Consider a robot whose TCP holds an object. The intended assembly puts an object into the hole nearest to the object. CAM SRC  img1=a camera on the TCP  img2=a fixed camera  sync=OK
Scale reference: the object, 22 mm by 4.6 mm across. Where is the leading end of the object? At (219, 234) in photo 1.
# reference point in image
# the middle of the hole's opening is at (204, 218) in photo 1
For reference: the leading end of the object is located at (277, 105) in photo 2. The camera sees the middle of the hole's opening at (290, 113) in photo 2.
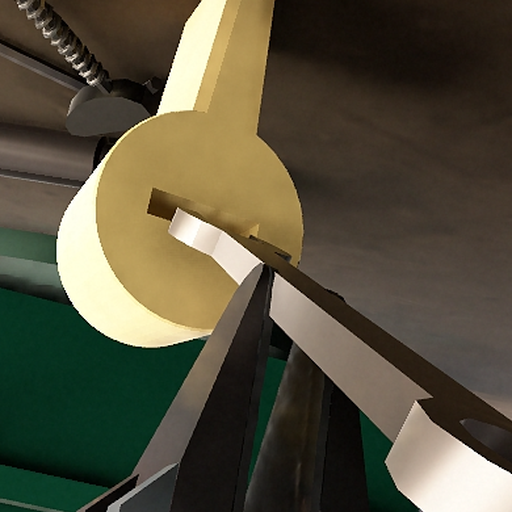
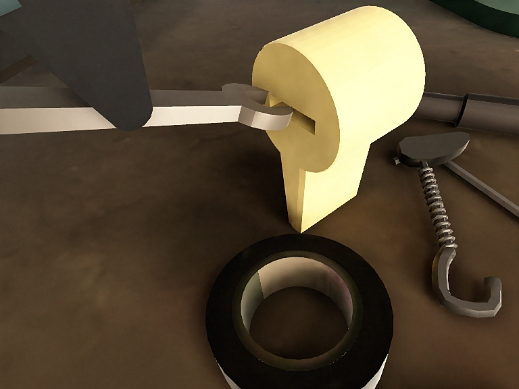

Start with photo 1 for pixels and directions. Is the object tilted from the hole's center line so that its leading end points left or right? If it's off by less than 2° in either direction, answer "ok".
right
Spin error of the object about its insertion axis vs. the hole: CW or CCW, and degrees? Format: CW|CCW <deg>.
CW 5
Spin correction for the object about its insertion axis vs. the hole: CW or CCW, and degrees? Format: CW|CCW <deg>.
CCW 5
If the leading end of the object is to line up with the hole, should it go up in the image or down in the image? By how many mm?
up, 4 mm
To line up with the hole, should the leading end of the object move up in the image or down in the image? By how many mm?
up, 4 mm
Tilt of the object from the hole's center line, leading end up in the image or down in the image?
up
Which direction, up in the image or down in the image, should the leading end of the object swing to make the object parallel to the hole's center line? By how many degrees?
down, 23°
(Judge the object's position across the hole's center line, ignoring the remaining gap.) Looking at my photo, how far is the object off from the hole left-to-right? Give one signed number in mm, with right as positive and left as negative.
+2 mm
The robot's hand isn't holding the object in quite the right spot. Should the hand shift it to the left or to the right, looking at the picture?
It should shift it to the left.
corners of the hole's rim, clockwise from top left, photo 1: (152, 187), (259, 223), (254, 248), (146, 213)
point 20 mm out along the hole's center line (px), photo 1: (247, 189)
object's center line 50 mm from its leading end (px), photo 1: (296, 299)
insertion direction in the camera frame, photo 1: [-0.37, 0.12, 0.92]
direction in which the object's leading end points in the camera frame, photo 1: [-0.18, -0.26, 0.95]
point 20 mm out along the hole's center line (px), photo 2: (239, 139)
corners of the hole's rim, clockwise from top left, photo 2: (268, 93), (315, 120), (314, 135), (269, 107)
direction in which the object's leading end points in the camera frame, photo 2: [0.72, -0.20, 0.66]
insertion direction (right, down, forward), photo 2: [0.80, -0.48, 0.35]
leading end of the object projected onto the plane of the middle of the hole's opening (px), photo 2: (285, 101)
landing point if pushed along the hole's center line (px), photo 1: (213, 238)
